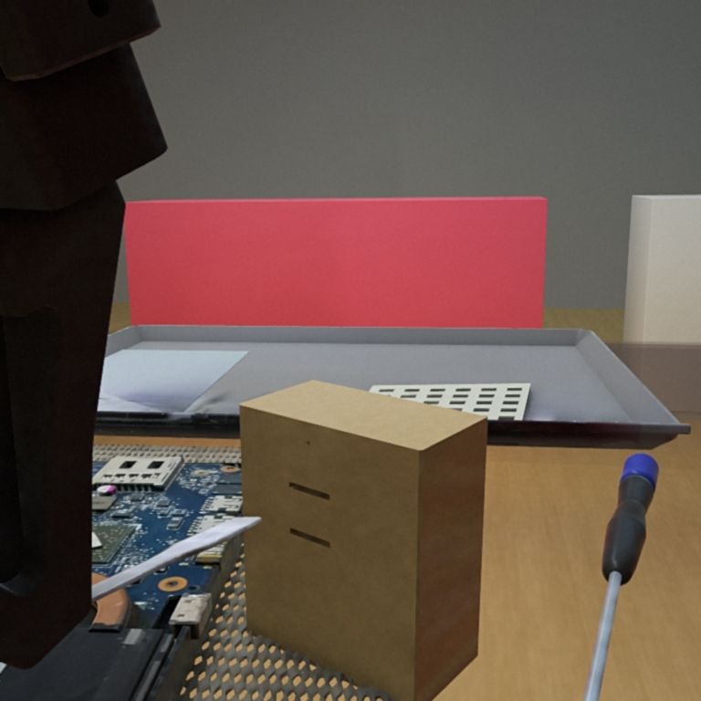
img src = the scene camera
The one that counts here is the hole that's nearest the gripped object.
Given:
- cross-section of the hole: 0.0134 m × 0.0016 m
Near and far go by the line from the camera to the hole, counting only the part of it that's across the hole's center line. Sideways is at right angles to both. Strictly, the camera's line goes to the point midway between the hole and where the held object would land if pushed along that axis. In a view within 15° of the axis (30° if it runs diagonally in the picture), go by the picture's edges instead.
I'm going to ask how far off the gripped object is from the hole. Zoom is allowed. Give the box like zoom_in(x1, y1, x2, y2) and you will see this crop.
zoom_in(70, 381, 390, 701)
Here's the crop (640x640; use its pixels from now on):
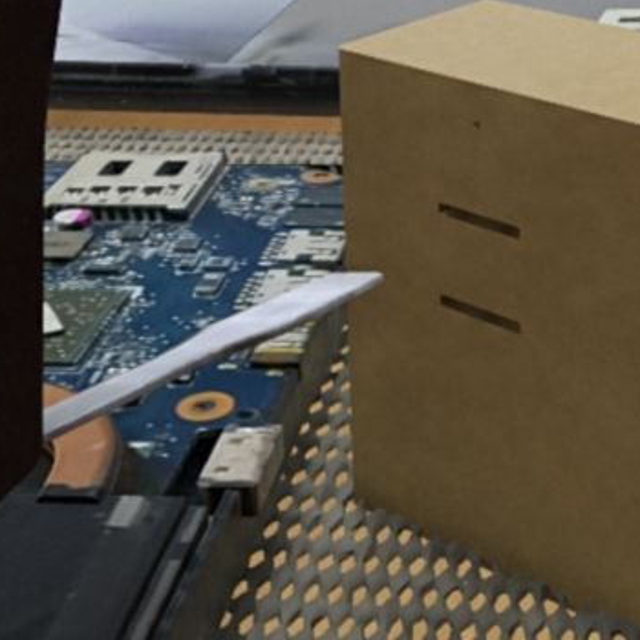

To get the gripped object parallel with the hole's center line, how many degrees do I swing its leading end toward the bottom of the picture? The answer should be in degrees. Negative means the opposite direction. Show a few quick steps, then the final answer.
Leading end at (362, 274)
30 mm back along its center line: (151, 375)
If it were straight, that would be at (150, 376)
The difference has a component of 0.5 px toward the top of the picture
At about 10.06 px/mm, that's 0.5 / 10.06 = 0.0 mm
Its rear end leans asin(0.0 / 30) = 0° that way
Final answer: 0

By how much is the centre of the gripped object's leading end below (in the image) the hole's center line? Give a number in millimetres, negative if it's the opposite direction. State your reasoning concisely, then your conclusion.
Leading end at (362, 274), hole at (478, 220)
Gap along the axis ≈ 19.8 mm
Pushed straight in, it lands at (474, 220)
Its miss has a component of 1.9 px toward the top of the picture
Scale that way ≈ 8.09 px/mm
Offset = 1.9 / 8.09 = 0.2 mm
Final answer: -0.2

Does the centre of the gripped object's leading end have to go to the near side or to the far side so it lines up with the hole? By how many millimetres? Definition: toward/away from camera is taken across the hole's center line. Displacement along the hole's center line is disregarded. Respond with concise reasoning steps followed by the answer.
Leading end at (362, 274), hole at (478, 220)
Gap along the axis ≈ 19.8 mm
Pushed straight in, it lands at (474, 220)
Its miss has a component of 3.0 px to the far side
Scale that way ≈ 5.62 px/mm
Offset = 3.0 / 5.62 = 0.5 mm
Final answer: 0.5 mm to the near side

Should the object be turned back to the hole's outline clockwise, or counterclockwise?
clockwise

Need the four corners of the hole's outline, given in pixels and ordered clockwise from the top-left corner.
(438, 201), (520, 227), (520, 240), (438, 213)

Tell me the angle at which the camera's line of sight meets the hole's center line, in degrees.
46

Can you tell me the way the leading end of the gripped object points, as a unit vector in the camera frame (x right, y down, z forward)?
[0.61, -0.17, 0.78]

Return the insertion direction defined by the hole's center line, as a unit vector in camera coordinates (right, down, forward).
[0.61, -0.18, 0.77]

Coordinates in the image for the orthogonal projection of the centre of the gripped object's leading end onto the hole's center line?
(366, 274)
